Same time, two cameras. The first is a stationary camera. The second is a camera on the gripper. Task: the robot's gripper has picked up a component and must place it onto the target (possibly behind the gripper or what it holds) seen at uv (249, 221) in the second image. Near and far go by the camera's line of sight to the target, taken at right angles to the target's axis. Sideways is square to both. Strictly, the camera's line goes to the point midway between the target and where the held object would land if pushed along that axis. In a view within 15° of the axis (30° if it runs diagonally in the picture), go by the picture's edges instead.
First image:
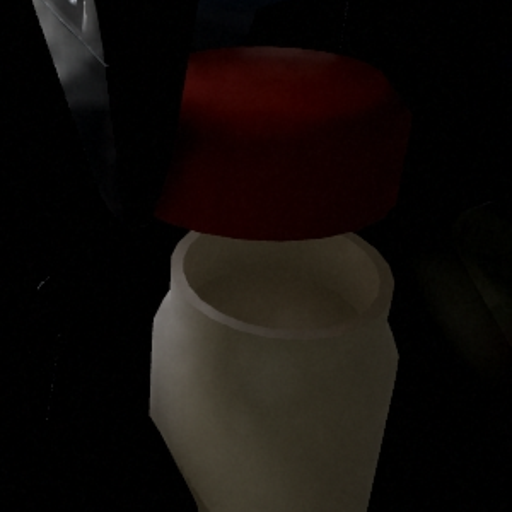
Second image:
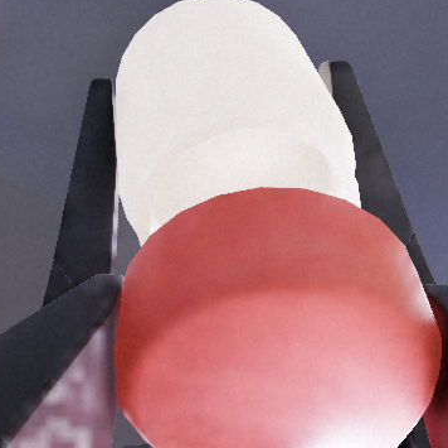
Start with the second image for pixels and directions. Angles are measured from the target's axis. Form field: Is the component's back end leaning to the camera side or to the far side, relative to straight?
The back end leans 4° to the far side.
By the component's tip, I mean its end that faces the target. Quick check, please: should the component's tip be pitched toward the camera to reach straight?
No
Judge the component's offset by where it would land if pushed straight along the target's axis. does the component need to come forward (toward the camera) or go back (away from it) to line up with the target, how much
forward, 7.3 mm
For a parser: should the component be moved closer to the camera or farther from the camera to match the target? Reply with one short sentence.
It should be moved closer to the camera.
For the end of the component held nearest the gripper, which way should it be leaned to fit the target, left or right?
right
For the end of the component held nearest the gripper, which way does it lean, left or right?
left
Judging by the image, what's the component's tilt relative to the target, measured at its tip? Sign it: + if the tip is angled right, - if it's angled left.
6°
